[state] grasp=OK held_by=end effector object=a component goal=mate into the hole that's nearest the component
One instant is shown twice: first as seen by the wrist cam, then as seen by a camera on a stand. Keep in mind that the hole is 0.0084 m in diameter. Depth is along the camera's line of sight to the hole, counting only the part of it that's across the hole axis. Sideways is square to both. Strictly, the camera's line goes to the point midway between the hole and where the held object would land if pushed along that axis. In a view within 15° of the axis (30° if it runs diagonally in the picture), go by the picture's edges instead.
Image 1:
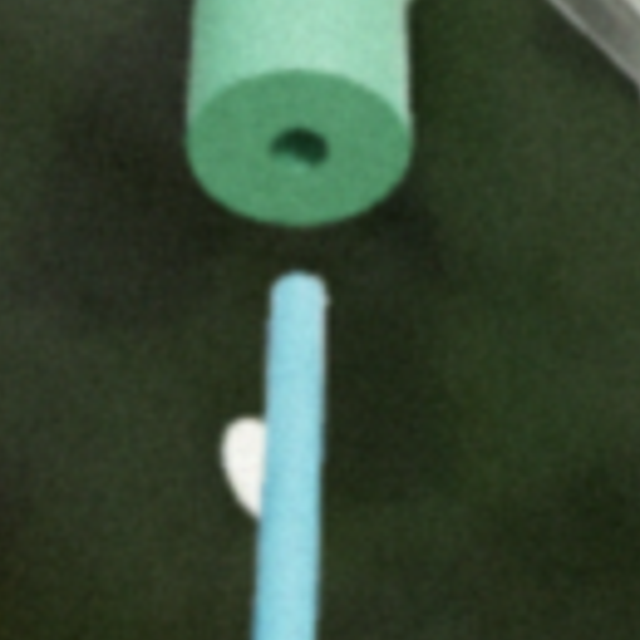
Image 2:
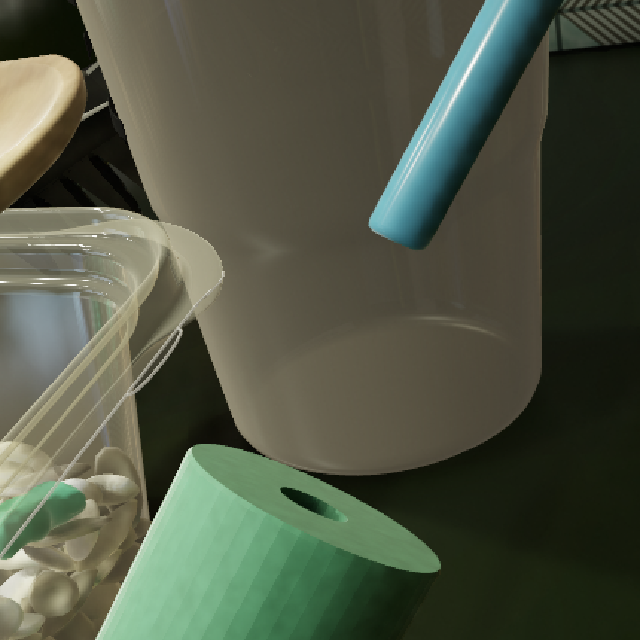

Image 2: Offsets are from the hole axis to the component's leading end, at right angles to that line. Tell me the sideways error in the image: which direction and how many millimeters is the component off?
Left, 5.5 mm
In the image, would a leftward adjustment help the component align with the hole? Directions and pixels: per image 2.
No
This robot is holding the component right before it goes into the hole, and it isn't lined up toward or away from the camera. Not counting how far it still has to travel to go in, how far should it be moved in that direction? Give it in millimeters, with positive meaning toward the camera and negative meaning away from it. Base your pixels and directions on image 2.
-2.8 mm
